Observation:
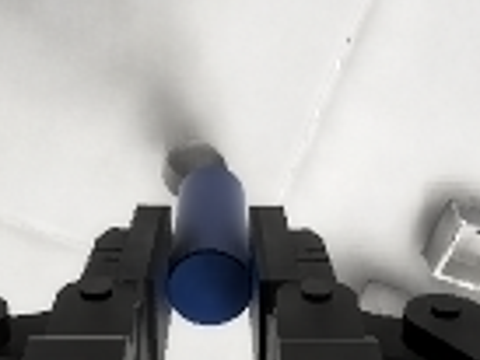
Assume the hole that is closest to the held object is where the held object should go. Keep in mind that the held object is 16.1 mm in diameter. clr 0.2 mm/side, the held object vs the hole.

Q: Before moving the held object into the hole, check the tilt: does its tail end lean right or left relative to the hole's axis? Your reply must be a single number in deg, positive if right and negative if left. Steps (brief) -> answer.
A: Leading end at x=211, y=196
30 mm back along its center line: x=210, y=247
If it were straight, that would be at x=209, y=257
The difference has a component of 0.7 px right
At about 4.84 px/mm, that's 0.7 / 4.84 = 0.1 mm
Its tail end leans asin(0.1 / 30) = 0° that way
Answer: 0
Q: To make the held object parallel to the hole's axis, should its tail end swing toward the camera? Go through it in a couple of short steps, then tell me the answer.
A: If it were straight, the held object would be seen about 25° from end-on
It's seen about 21° from end-on
Its tail end leans 25 - 21 = 4° toward the camera, so its leading end points away from the camera
Answer: No
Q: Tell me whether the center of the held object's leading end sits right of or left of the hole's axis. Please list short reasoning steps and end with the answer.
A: Leading end at x=211, y=196, hole at x=194, y=172
Gap along the axis ≈ 12.6 mm
Pushed straight in, it lands at x=212, y=175
Its miss has a component of 19.0 px right
Scale that way ≈ 3.91 px/mm
Offset = 19.0 / 3.91 = 4.9 mm
Answer: Right
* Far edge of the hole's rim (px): x=192, y=201
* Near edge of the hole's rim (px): x=196, y=141
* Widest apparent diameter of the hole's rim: 66 px
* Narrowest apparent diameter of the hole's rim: 60 px
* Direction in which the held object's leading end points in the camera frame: [-0.03, -0.29, 0.96]
